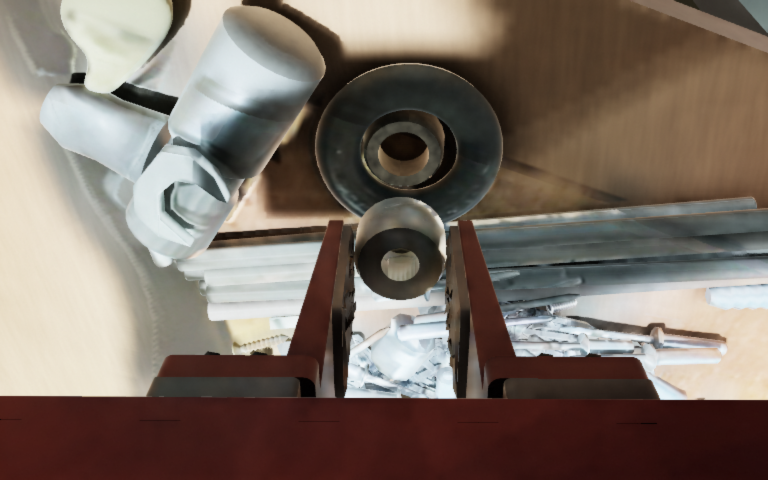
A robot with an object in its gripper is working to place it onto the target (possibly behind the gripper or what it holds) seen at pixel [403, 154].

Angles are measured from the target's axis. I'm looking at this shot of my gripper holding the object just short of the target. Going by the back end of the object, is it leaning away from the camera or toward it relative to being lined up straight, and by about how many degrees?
Toward the camera, 7°
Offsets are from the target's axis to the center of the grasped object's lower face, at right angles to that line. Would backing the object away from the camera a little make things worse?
Yes
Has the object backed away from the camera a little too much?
Yes
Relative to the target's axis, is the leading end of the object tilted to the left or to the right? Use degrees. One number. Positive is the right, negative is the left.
0
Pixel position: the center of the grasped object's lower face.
(400, 236)
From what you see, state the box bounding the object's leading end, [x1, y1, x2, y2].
[356, 196, 445, 274]
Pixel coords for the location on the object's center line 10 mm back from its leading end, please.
(400, 256)
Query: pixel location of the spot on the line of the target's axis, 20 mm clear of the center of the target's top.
(402, 195)
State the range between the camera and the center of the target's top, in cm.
22.5 cm
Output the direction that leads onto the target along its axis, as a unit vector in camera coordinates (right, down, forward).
[0.03, -0.60, 0.80]
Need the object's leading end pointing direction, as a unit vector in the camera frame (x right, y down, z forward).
[0.03, -0.49, 0.87]
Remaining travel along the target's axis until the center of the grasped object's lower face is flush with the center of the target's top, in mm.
25.6 mm
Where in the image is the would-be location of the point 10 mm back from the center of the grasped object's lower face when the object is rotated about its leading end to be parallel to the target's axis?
(400, 260)
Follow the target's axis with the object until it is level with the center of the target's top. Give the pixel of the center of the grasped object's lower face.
(402, 182)
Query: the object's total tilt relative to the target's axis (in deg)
7°
